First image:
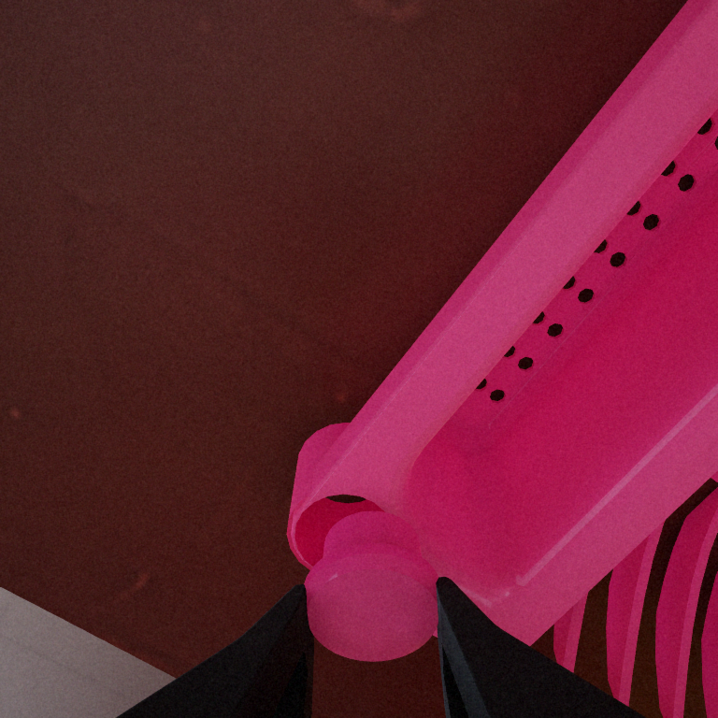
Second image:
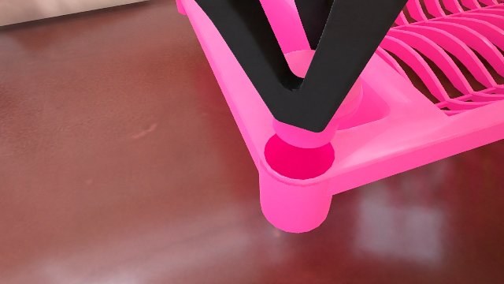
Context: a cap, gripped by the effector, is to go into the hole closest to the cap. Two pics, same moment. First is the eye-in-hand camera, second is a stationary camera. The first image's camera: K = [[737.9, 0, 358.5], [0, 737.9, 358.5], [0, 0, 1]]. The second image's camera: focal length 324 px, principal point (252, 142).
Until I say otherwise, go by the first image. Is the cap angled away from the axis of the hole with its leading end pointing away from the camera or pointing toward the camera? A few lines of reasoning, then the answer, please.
Leading end at (372, 548)
20 mm back along its center line: (372, 617)
If it were straight, that would be at (373, 610)
The difference has a component of 7.4 px away from the camera
At about 3.8 px/mm, that's 7.4 / 3.8 = 1.9 mm
Its tail end leans asin(1.9 / 20) = 5° that way, so its leading end points toward the camera
Answer: Toward
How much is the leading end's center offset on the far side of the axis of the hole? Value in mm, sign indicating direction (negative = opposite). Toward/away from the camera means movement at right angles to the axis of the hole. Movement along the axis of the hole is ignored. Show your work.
The first image: leading end at (372, 548), hole at (344, 536)
The second image: leading end at (304, 123), hole at (299, 152)
Let g be the gap along the axis, d the offset away from the first image's camera, and s the offset to the right in the first image
s ≈ 6.5 mm
In the first image it looks 2.4 mm out along the axis: 0.6 g + 0.8 d - 0.02 s = 2.4
In the second image it looks 9.9 mm out along the axis: 0.67 g - 0.34 d + 0.66 s = 9.9
Solving: g = 7.2 mm, d = -2.3 mm
Answer: -2.3
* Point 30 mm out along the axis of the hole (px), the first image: (341, 628)
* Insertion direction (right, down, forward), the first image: [0.01, -0.40, 0.92]
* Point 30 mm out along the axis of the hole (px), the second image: (305, 79)
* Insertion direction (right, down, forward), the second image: [0.04, 0.69, 0.72]
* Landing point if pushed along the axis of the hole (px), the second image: (302, 138)
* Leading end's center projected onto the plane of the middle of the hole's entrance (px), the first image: (371, 528)
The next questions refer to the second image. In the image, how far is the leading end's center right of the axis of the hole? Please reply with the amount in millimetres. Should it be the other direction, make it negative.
0.8
